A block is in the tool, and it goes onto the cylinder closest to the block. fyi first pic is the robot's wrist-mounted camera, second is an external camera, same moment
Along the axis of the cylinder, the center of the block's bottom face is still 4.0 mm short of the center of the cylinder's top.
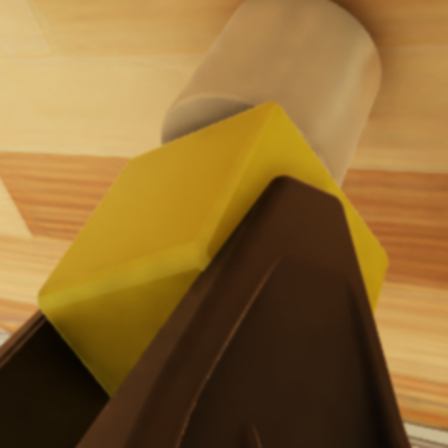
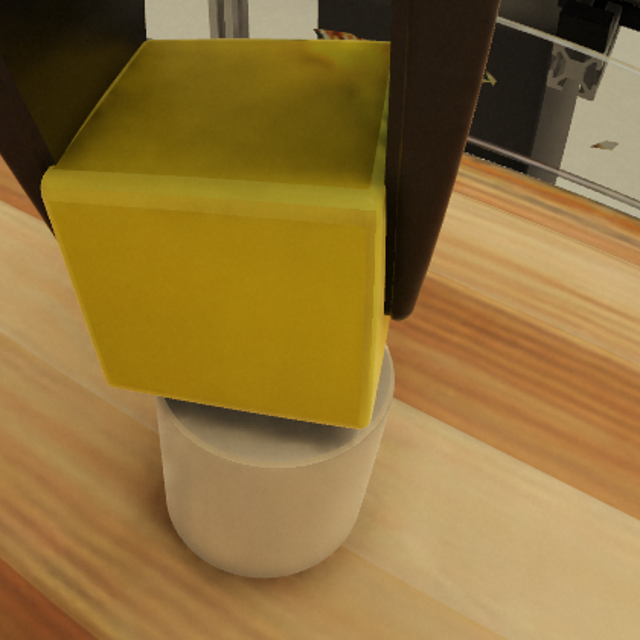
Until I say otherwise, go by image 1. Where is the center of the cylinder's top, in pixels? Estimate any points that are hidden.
(241, 170)
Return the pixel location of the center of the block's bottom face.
(255, 203)
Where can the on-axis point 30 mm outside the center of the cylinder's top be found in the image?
(151, 340)
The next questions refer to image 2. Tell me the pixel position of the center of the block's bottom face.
(265, 314)
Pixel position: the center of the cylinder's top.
(275, 362)
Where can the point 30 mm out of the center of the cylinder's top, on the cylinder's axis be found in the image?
(285, 141)
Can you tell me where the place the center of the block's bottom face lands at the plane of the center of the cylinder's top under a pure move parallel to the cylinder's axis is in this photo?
(264, 338)
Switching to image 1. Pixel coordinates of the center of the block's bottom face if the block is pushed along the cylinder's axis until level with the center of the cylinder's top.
(265, 183)
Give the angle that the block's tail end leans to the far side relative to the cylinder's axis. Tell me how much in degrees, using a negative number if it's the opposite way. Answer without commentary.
-6
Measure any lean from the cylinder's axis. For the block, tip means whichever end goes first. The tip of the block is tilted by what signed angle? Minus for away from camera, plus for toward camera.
-6°
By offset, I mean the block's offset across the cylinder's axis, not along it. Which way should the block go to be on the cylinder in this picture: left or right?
left
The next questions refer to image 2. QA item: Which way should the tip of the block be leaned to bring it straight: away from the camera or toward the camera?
The tip should be leaned 2° toward the camera.
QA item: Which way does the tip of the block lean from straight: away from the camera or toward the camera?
The tip leans 2° away from the camera.
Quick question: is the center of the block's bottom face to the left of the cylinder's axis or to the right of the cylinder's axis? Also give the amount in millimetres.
left, 1.5 mm
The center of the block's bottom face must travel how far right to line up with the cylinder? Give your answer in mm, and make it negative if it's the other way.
1.5
